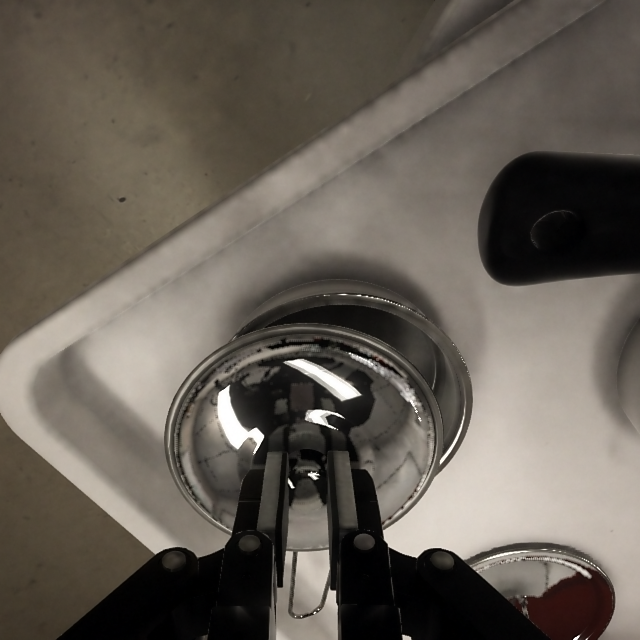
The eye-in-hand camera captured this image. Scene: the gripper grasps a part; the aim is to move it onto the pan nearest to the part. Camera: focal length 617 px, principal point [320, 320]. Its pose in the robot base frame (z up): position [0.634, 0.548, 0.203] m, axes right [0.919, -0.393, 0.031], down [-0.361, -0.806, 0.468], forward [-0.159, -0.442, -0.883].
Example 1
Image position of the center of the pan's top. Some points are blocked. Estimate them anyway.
[338, 415]

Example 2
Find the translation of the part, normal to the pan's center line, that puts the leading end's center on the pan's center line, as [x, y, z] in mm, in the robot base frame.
[11.7, -3.8, 0.0]

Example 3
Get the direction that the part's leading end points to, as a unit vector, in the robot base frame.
[-0.02, -0.03, -1.00]

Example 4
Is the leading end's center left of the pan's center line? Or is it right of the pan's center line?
left

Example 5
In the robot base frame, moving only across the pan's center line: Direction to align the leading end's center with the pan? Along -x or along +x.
+x

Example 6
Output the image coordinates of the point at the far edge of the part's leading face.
[312, 547]

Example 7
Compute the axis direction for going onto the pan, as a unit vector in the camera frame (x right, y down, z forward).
[-0.03, -0.47, 0.88]

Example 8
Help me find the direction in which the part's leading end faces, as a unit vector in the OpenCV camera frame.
[-0.04, -0.44, 0.90]

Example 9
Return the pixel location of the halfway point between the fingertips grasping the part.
[307, 477]

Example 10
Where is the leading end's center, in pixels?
[305, 445]

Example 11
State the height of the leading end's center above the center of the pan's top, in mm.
16

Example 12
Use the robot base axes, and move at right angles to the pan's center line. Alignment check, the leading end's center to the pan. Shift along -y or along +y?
-y

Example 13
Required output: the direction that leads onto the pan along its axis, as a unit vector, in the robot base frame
[0.00, 0.00, -1.00]

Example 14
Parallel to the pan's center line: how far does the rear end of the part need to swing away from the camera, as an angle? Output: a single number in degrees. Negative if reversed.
2

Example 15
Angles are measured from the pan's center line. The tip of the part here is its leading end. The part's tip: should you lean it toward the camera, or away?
toward

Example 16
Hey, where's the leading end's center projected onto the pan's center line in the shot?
[341, 442]
